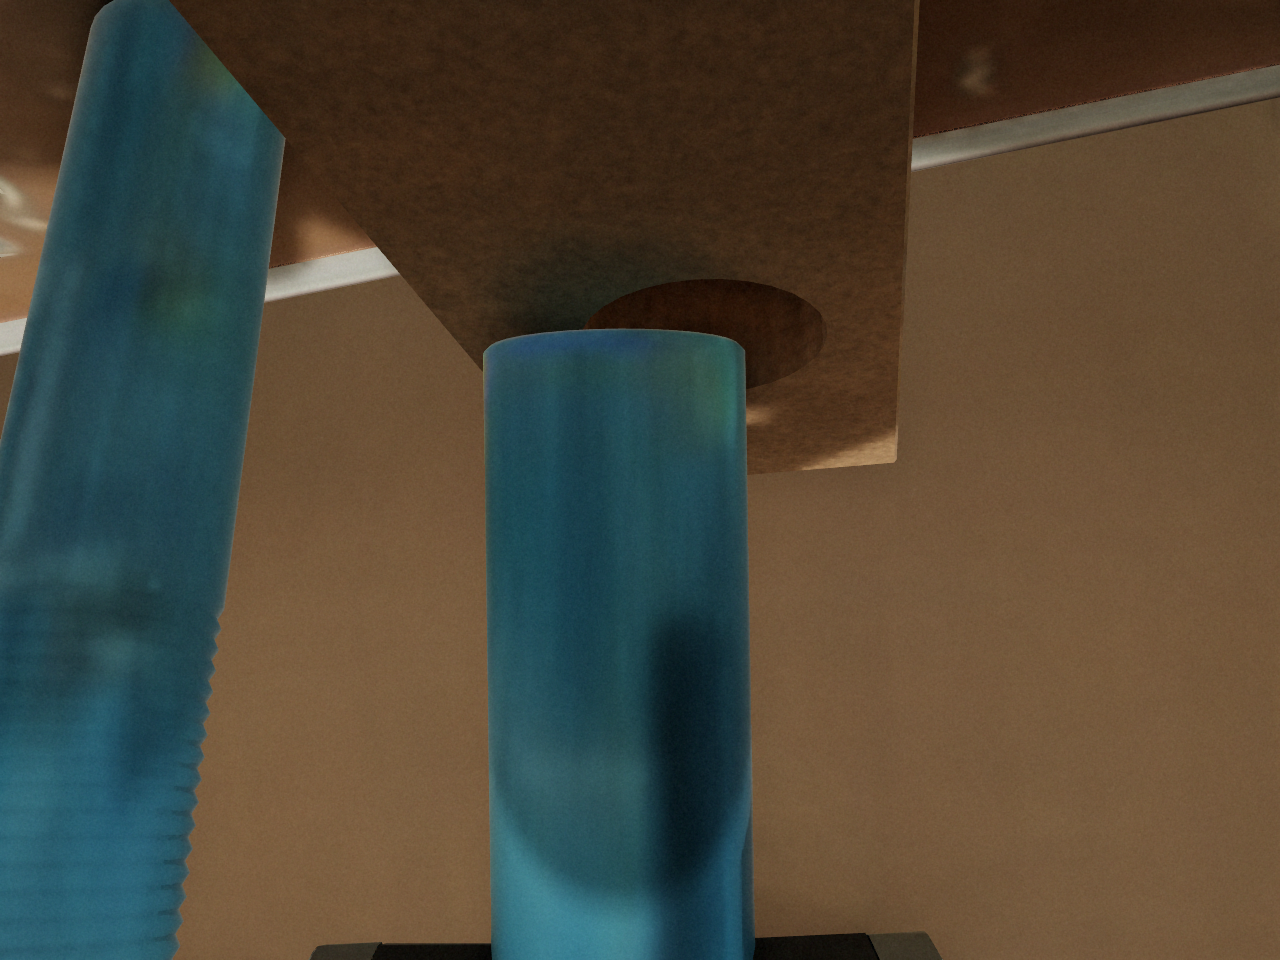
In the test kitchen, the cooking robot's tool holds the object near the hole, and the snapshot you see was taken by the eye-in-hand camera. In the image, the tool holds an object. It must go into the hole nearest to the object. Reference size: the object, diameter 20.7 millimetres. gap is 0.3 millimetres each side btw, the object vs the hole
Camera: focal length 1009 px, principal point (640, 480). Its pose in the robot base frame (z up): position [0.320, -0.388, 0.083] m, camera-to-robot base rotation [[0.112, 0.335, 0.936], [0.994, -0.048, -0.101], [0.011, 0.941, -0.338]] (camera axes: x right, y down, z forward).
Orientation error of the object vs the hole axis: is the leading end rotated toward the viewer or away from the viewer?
Toward
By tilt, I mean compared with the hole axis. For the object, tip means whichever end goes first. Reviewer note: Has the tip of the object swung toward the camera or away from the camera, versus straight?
The tip has swung 19° toward the camera.
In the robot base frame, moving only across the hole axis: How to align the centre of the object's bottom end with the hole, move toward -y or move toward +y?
+y
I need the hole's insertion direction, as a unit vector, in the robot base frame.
[0.00, 0.00, -1.00]
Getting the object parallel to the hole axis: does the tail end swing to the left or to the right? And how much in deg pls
0°
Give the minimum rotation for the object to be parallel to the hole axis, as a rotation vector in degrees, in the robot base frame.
[-2, -19, 0]
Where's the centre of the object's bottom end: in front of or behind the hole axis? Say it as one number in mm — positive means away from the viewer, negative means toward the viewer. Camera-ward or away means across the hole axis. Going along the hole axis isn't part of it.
-7
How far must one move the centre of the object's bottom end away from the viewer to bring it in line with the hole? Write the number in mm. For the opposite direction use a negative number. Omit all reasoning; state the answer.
7
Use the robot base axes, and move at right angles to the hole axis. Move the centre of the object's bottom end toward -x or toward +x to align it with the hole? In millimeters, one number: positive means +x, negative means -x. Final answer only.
7
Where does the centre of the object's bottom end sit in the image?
(614, 348)
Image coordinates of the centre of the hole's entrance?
(702, 343)
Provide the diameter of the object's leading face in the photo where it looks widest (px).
262 px
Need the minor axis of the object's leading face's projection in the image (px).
37 px
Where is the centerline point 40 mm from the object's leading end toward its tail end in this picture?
(621, 852)
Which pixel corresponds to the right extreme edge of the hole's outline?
(826, 340)
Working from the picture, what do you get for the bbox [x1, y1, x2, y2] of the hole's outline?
[581, 279, 826, 394]
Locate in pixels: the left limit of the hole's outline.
(580, 346)
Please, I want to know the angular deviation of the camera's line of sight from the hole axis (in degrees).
63°
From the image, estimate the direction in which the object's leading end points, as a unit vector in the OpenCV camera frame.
[-0.02, -1.00, 0.01]
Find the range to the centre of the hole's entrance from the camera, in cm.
8.9 cm
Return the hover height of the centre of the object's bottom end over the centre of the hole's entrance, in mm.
4 mm
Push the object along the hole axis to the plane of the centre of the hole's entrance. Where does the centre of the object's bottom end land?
(614, 306)
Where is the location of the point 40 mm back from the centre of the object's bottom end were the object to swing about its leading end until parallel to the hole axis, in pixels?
(615, 889)
